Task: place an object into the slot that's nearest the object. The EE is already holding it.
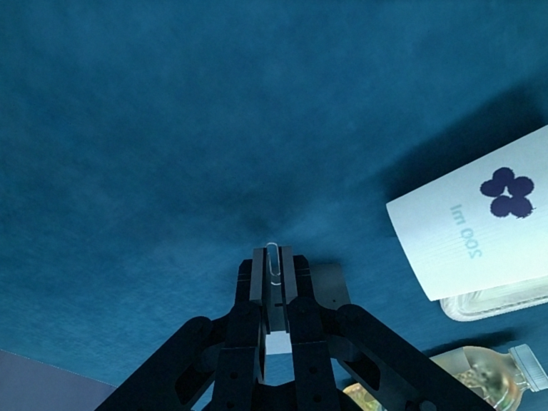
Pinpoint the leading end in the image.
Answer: (277, 284)

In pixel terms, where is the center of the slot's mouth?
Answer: (282, 304)

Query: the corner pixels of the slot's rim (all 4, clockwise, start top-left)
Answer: (274, 303), (289, 302), (289, 305), (274, 306)

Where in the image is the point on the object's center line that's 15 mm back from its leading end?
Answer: (274, 263)

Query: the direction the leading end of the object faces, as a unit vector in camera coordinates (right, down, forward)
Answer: [0.10, 0.85, 0.51]

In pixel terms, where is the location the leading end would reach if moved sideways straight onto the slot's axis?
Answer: (283, 284)

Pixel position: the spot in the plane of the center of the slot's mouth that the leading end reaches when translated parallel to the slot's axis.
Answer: (276, 305)

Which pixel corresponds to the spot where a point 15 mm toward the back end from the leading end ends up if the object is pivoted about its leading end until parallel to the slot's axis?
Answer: (278, 268)

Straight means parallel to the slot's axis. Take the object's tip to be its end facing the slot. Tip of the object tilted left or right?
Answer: Right

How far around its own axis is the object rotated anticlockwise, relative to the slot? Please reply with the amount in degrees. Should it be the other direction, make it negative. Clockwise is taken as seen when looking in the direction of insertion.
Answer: -3

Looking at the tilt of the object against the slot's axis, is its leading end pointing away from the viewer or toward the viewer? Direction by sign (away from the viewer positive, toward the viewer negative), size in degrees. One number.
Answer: -13

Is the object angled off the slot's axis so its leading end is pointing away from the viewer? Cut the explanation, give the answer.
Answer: no
